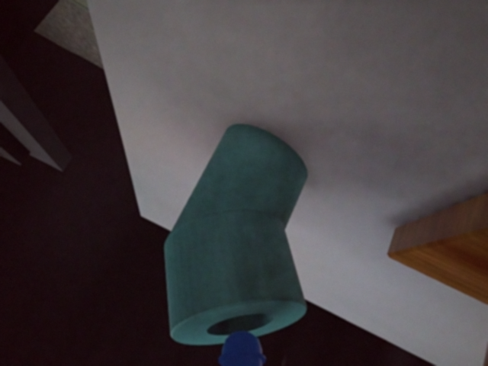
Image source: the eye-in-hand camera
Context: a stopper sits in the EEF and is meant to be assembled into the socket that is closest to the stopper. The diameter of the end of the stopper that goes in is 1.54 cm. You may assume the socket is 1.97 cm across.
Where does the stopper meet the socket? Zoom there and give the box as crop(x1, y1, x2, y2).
crop(170, 246, 290, 366)
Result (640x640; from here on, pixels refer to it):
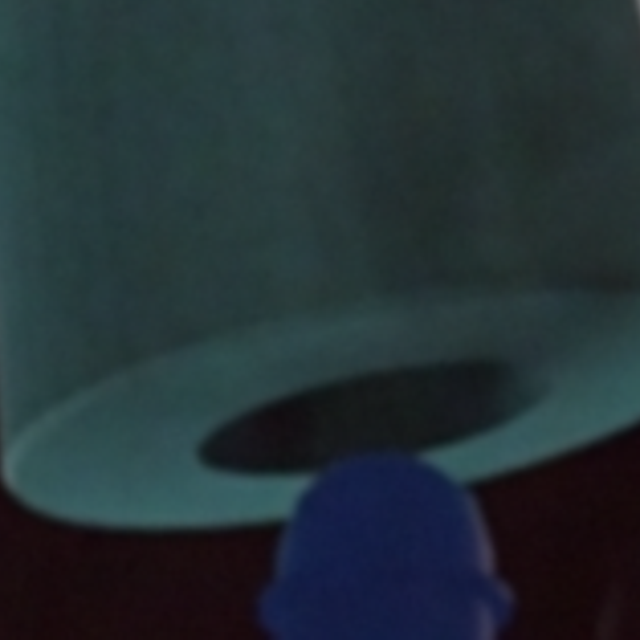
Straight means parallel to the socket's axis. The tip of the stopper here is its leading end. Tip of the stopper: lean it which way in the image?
Left
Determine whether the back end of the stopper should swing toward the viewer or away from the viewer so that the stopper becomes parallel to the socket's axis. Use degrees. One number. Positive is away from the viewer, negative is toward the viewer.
10
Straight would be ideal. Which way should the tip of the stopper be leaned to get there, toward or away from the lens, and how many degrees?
Toward the lens, 10°
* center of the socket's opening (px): (377, 421)
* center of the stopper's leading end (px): (383, 479)
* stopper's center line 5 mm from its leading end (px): (384, 576)
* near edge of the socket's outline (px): (368, 372)
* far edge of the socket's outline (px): (384, 463)
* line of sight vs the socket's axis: 76°
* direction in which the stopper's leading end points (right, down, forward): [-0.02, -0.71, 0.70]
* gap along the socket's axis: 3 mm
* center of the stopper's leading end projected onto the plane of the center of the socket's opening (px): (373, 421)
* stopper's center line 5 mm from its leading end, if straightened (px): (400, 579)
